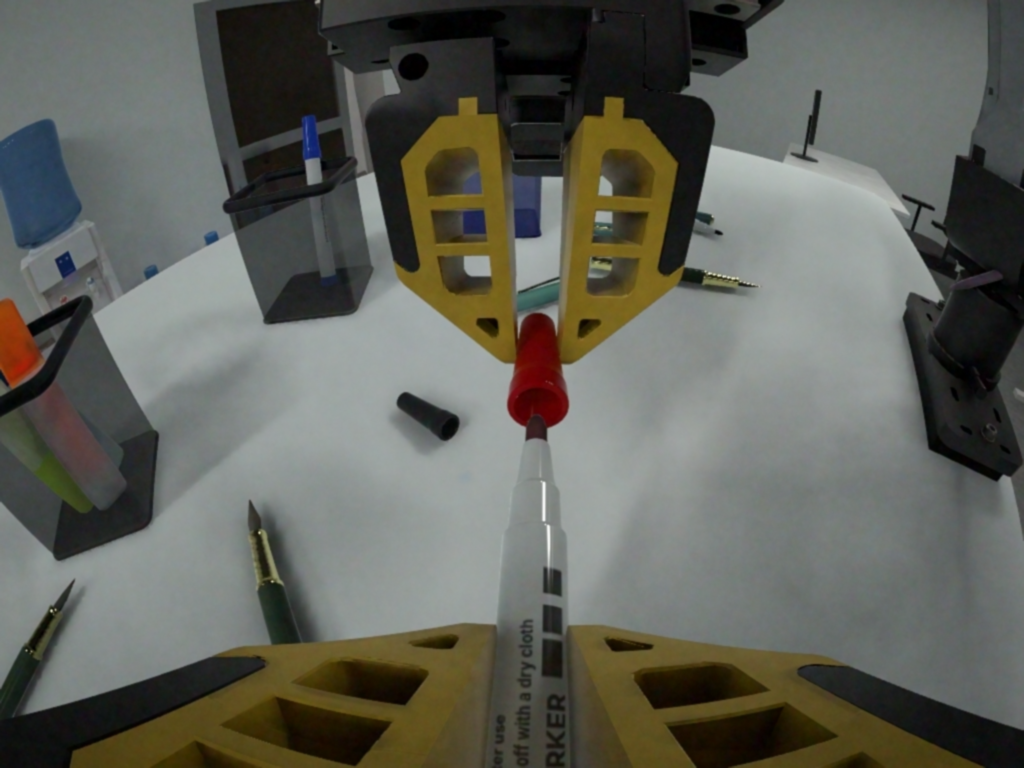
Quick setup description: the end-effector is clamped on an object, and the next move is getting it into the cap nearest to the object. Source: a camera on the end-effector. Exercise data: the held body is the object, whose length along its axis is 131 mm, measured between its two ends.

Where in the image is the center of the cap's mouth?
[538, 407]
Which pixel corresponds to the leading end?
[536, 415]
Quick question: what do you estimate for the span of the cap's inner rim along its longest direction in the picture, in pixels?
47 px
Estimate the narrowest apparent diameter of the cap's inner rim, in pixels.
36 px
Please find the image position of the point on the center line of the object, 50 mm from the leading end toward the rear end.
[531, 652]
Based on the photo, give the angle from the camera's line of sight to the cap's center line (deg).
40.5°
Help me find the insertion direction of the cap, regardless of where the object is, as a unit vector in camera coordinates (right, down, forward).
[0.05, -0.61, 0.79]
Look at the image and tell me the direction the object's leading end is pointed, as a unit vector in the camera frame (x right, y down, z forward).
[0.05, -0.69, 0.72]
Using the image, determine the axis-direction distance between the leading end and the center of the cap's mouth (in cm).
0.3 cm
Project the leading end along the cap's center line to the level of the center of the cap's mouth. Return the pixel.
[536, 405]
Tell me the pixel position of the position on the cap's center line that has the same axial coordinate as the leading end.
[538, 417]
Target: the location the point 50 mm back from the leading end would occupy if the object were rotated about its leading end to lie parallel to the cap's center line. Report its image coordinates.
[532, 642]
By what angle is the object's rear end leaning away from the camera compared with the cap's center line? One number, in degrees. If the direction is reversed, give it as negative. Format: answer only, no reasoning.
5.9
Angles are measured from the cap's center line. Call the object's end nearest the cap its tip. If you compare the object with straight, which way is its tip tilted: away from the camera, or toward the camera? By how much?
Toward the camera, 5.9 degrees
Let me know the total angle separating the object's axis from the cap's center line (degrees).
5.9°
